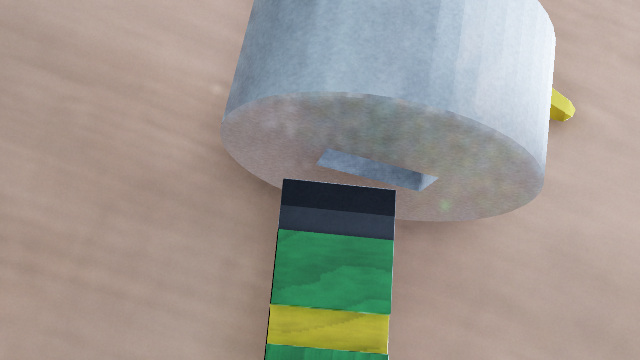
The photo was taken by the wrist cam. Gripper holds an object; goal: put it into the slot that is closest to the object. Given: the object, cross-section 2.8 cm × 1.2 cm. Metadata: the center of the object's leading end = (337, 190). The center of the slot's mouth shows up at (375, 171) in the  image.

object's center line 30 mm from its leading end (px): (328, 310)
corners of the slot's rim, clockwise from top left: (327, 148), (439, 177), (419, 191), (315, 164)
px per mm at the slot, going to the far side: 1.4
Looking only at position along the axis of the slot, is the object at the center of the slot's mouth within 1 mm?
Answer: no
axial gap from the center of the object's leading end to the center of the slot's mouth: 7 mm
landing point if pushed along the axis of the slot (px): (342, 165)
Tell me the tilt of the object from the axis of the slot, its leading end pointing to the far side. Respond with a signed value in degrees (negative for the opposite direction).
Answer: 0
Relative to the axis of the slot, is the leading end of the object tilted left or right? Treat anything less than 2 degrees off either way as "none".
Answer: left
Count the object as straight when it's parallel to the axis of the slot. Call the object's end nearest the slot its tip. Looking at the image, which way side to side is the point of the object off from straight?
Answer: Left
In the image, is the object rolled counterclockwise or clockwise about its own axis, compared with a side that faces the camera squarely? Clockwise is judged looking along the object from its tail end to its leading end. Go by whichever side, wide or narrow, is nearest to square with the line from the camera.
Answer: clockwise
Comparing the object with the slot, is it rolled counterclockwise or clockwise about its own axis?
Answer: counterclockwise
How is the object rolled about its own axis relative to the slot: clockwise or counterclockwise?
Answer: counterclockwise
